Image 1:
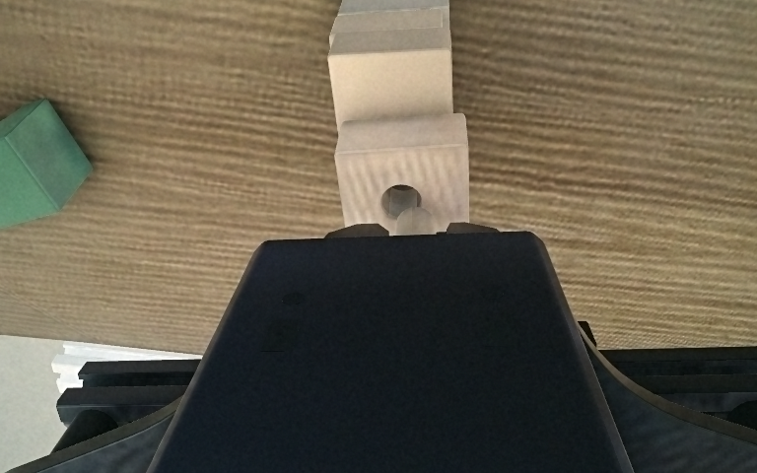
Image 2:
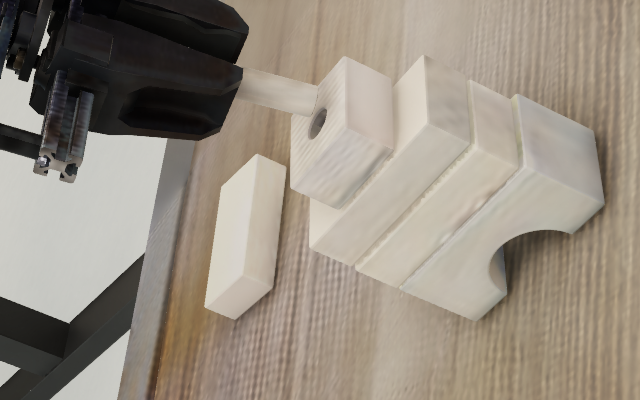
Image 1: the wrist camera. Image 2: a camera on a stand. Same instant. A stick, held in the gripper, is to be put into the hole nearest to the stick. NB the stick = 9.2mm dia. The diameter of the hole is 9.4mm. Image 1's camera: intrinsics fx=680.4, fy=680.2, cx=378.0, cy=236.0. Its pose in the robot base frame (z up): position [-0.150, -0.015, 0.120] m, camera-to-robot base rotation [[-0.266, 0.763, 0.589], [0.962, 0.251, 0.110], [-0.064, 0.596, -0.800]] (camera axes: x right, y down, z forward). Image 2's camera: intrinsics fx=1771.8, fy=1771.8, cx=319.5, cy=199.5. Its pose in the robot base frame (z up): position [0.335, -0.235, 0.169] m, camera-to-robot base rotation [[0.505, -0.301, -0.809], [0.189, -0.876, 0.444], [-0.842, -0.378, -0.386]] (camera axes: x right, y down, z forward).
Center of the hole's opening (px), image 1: (401, 203)
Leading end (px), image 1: (415, 224)
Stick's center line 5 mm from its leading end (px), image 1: (415, 232)
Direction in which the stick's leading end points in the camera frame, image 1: [0.05, -0.37, 0.93]
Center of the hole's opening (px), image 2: (316, 123)
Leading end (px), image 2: (313, 101)
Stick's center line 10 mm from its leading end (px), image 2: (279, 93)
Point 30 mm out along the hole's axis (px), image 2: (224, 80)
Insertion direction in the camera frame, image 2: [0.84, 0.38, 0.39]
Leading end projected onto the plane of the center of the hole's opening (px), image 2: (324, 106)
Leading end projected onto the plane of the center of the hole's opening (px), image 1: (415, 216)

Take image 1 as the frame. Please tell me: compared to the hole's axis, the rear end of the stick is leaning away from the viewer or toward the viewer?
Toward

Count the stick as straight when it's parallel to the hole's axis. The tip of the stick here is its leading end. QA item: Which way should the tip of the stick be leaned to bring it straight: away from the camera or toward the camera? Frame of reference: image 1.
The tip should be leaned 14.7° toward the camera.

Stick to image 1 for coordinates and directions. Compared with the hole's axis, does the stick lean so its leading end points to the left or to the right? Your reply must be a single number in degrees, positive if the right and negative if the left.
-0.2

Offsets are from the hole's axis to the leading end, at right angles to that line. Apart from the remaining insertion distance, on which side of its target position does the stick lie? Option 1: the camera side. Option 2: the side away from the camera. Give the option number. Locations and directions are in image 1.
2

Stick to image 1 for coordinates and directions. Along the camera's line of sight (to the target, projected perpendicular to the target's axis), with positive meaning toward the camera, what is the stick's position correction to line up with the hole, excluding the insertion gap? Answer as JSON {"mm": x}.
{"mm": 3.6}

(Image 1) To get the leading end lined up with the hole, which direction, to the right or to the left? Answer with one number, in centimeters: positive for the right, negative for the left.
-0.36
